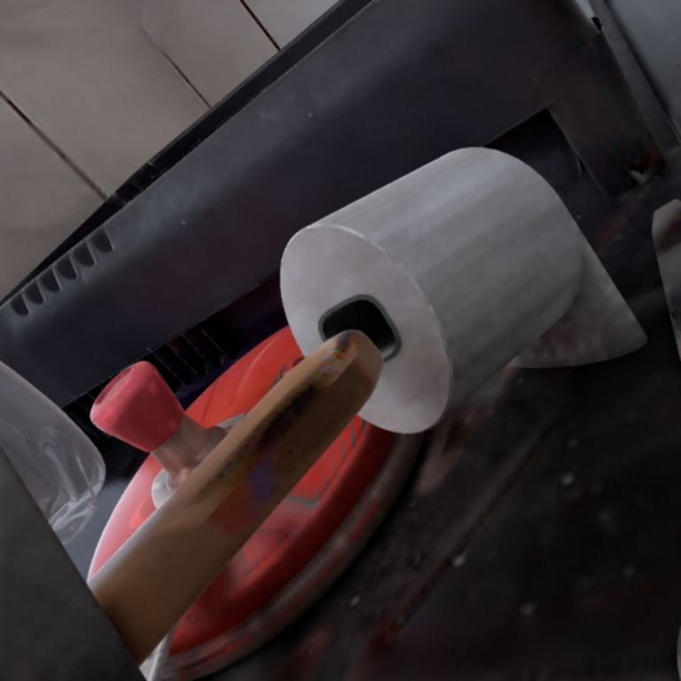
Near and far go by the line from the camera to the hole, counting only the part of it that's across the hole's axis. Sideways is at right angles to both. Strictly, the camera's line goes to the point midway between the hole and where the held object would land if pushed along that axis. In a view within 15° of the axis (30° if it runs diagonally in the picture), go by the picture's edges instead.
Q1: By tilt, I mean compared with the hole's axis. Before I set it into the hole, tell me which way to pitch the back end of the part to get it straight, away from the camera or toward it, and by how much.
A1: Away from the camera by 6°
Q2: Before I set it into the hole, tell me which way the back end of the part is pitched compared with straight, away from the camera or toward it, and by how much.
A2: Toward the camera by 6°
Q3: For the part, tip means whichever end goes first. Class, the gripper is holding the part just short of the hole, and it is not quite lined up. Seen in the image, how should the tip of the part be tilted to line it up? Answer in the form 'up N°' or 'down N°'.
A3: down 11°
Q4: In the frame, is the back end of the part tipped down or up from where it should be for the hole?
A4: down
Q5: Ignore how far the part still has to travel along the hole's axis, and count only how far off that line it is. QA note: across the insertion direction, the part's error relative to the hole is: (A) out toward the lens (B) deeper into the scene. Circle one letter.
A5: A
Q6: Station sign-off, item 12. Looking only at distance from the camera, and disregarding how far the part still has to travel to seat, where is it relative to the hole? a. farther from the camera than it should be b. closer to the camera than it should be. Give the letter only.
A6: b
